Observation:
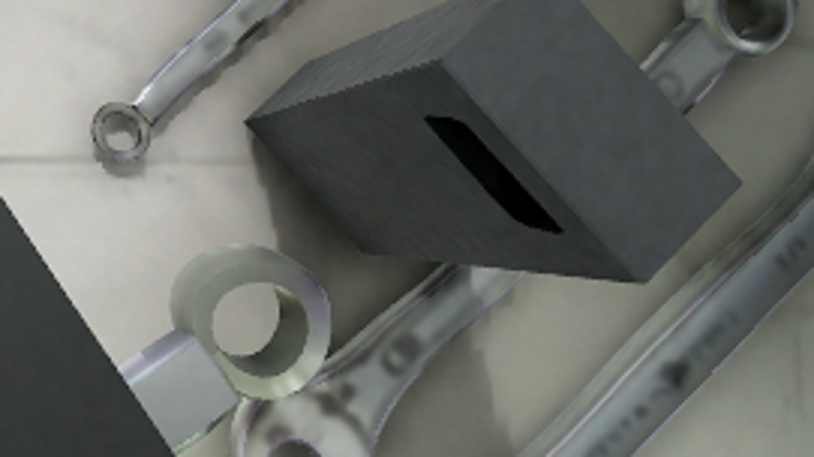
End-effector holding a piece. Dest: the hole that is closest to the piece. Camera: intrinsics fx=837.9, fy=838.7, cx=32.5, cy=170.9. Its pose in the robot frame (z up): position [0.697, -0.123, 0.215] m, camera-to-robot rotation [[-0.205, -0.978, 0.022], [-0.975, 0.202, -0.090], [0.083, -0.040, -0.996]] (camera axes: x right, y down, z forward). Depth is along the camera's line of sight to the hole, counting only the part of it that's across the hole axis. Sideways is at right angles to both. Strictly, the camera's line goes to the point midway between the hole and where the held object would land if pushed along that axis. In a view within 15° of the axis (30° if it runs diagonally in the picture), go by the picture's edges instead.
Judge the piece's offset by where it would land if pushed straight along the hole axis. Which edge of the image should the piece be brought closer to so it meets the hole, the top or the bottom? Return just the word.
bottom
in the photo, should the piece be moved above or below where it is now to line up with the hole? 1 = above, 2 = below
2
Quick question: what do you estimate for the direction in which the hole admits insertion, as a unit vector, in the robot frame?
[0.51, -0.86, 0.00]
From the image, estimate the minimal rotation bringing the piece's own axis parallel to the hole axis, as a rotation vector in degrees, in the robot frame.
[1, 1, 9]
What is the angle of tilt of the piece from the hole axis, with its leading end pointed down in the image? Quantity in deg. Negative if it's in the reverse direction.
9
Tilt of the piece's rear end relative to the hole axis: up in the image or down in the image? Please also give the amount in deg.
9° up
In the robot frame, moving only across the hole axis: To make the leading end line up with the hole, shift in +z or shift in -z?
+z
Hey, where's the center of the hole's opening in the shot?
(490, 173)
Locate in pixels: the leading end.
(311, 278)
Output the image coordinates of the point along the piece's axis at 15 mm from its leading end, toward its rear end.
(232, 333)
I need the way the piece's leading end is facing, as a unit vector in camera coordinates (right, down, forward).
[0.83, -0.56, 0.07]
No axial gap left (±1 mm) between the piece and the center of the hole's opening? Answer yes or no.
No
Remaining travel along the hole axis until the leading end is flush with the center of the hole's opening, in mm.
31.9 mm
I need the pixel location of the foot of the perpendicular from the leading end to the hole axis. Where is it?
(347, 314)
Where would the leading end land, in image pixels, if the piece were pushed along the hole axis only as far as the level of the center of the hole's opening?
(453, 139)
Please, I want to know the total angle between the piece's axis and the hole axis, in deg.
9
